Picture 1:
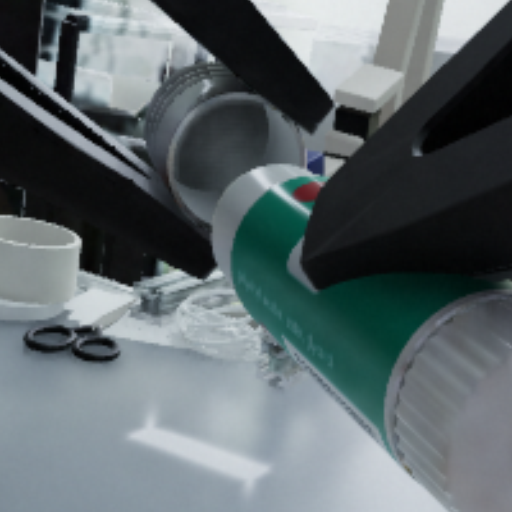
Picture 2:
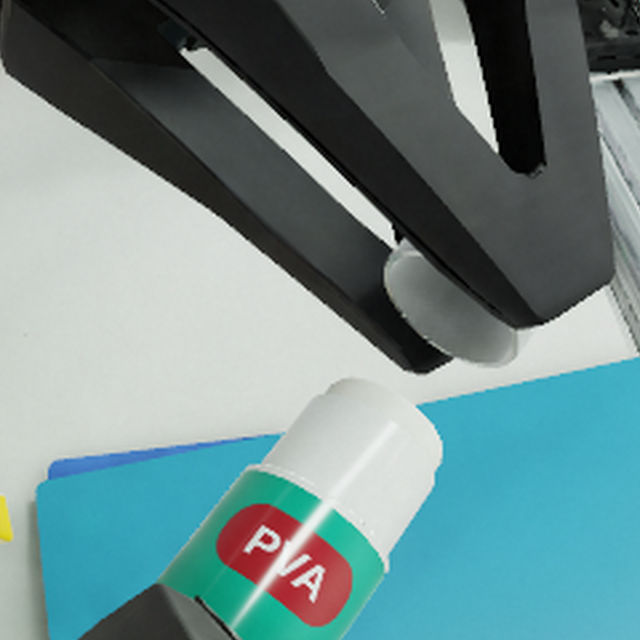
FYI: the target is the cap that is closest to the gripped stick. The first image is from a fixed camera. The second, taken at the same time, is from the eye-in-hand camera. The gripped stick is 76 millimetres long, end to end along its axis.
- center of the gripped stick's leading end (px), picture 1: [268, 226]
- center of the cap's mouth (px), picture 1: [237, 165]
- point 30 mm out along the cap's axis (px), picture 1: [291, 232]
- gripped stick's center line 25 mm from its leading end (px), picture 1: [334, 279]
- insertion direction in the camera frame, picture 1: [-0.30, -0.51, 0.80]
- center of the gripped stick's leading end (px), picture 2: [387, 421]
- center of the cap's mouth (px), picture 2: [449, 311]
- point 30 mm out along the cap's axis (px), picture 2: [297, 501]
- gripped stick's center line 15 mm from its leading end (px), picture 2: [316, 519]
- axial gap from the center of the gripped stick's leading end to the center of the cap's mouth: 15 mm
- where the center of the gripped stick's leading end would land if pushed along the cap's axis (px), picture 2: [455, 333]
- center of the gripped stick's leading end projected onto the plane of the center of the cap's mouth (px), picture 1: [243, 194]
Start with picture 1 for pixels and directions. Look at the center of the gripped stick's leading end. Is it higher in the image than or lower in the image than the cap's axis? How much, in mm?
4 mm lower
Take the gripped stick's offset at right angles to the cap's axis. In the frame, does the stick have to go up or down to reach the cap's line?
It has to go up in the frame.
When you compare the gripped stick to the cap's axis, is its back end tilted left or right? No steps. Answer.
right
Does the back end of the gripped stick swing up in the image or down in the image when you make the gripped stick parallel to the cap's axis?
down
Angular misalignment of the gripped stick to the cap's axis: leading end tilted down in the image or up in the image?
down
